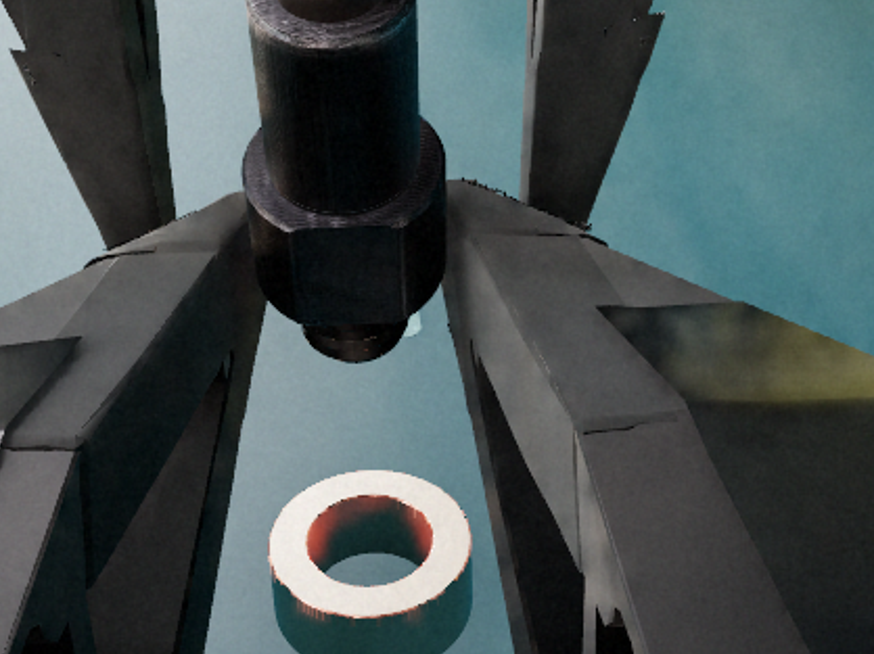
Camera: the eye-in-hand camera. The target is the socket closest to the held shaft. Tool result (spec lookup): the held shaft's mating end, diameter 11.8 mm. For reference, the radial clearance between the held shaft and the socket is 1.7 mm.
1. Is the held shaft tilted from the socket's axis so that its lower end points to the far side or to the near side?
Far side

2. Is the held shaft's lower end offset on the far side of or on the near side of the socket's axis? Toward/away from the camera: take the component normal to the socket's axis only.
Near side

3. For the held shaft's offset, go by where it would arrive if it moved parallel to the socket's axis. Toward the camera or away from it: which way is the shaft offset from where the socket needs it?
Toward

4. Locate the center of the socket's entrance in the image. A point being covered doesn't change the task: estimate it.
[369, 539]

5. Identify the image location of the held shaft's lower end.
[353, 325]

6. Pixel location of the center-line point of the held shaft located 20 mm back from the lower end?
[344, 205]

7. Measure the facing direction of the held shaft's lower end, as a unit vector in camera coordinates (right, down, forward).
[0.04, 0.70, 0.72]

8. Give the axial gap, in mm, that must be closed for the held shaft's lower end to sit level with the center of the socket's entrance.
34 mm

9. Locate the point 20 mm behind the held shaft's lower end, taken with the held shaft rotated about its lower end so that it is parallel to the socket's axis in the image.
[343, 170]

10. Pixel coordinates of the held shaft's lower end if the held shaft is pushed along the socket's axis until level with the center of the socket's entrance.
[368, 553]

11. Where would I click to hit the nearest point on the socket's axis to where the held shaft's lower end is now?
[355, 312]
